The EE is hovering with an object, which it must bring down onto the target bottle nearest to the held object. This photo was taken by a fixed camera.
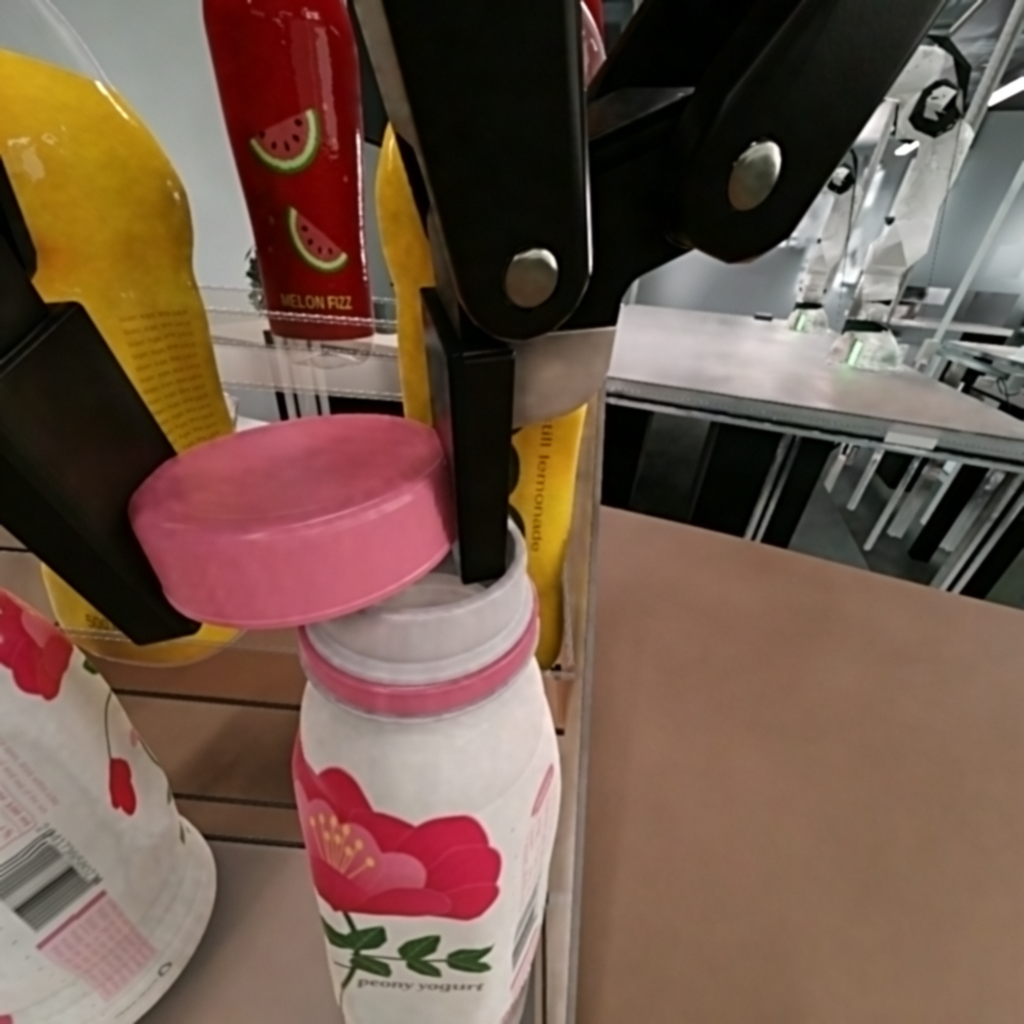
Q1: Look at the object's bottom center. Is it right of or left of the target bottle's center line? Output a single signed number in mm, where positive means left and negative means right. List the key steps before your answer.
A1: Bottom at (325, 531), target bottle at (421, 542)
Gap along the axis ≈ 3.8 mm
Pushed straight on, it lands at (328, 552)
Its miss has a component of 92.7 px left
Scale that way ≈ 6.64 px/mm
Offset = 92.7 / 6.64 = 14.0 mm
=> +14.0
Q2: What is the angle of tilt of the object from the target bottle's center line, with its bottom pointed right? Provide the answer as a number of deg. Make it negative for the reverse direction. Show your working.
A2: Bottom at (325, 531)
10 mm back along its center line: (307, 470)
If it were straight, that would be at (314, 470)
The difference has a component of 7.2 px left
At about 7.89 px/mm, that's 7.2 / 7.89 = 0.9 mm
Its rear end leans asin(0.9 / 10) = 5° that way, so its bottom points right
=> +5
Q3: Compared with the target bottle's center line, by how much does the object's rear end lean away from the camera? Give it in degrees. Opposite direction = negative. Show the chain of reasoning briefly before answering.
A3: Bottom at (325, 531)
10 mm back along its center line: (307, 470)
If it were straight, that would be at (314, 470)
The difference has a component of 0.9 px away from the camera
At about 3.06 px/mm, that's 0.9 / 3.06 = 0.3 mm
Its rear end leans asin(0.3 / 10) = 2° that way, so its bottom points toward the camera
=> +2
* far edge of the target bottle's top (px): (408, 493)
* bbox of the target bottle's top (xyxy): [305, 492, 526, 617]
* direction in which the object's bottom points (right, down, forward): [0.03, 0.87, 0.50]
